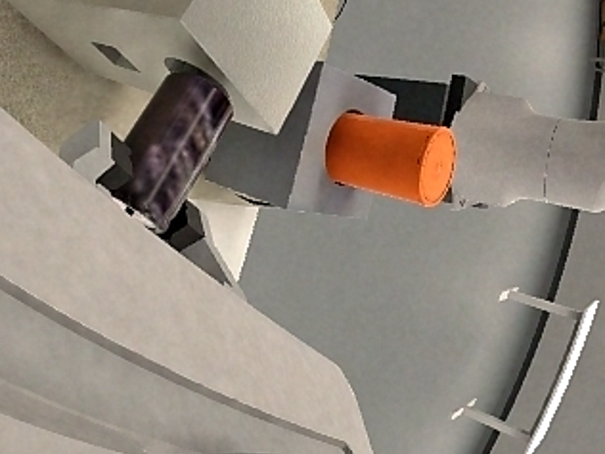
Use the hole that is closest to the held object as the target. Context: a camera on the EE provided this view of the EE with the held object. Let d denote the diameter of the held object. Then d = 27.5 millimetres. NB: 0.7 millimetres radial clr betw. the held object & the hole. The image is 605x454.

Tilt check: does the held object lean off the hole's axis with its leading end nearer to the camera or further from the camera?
further
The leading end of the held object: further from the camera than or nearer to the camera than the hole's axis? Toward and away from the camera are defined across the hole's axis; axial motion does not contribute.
nearer
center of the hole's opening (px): (196, 79)
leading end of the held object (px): (200, 94)
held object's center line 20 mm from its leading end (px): (172, 139)
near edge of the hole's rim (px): (201, 69)
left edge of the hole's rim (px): (163, 60)
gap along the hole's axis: 7.6 mm
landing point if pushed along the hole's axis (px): (211, 76)
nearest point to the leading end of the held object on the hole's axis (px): (186, 96)
